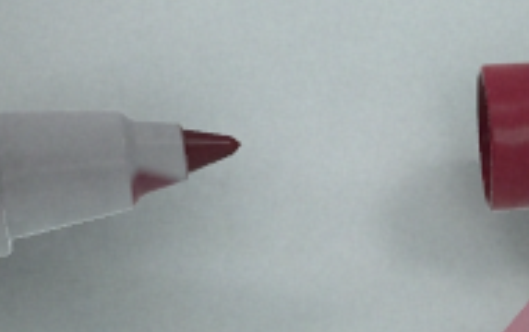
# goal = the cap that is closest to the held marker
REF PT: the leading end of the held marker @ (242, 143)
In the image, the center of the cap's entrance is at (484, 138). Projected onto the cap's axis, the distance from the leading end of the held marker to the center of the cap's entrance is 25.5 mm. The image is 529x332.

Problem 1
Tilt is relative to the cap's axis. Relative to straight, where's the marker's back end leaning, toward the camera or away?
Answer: It's leaning toward the camera.

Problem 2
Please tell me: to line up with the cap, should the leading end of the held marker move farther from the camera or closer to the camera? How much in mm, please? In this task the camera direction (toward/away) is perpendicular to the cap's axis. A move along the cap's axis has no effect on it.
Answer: Unclear from this view: probably between 5.0 mm closer and 10.0 mm farther. A closer look or another angle would help.

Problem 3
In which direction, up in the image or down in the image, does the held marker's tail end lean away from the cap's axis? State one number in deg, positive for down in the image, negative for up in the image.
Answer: +3.8

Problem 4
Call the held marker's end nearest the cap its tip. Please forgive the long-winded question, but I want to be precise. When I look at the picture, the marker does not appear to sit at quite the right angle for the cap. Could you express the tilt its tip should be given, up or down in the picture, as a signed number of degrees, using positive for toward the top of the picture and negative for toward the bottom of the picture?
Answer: -3.8°
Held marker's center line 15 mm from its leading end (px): (98, 162)
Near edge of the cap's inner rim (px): (489, 138)
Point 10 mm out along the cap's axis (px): (389, 144)
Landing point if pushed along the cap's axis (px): (485, 128)
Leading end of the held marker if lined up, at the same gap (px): (243, 153)
